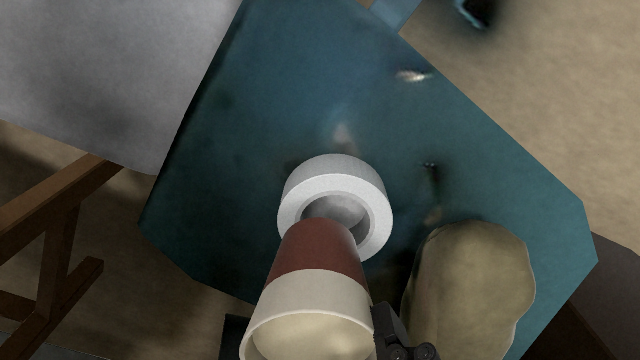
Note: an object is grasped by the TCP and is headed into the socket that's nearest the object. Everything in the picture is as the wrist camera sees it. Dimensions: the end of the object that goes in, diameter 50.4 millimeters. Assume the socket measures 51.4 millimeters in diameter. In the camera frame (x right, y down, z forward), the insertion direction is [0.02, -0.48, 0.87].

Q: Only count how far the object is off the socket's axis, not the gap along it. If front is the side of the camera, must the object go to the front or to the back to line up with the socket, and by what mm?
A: To the back, 9 mm.
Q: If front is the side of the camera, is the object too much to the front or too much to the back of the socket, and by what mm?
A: Too much to the front, 9 mm.
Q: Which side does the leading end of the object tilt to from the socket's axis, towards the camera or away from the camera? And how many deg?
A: 1° away
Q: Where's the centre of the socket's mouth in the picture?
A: (334, 225)
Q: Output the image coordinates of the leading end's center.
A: (318, 244)
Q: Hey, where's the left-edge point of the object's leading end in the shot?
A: (283, 244)
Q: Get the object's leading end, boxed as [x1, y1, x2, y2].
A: [283, 215, 353, 270]
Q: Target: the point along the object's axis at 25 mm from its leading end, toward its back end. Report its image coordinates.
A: (317, 274)
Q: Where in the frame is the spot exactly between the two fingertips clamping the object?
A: (319, 336)
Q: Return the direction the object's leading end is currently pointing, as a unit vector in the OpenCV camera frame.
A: [0.03, -0.47, 0.88]
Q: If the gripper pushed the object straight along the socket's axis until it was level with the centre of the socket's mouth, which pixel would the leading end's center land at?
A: (319, 214)
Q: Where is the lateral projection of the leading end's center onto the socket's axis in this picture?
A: (335, 256)
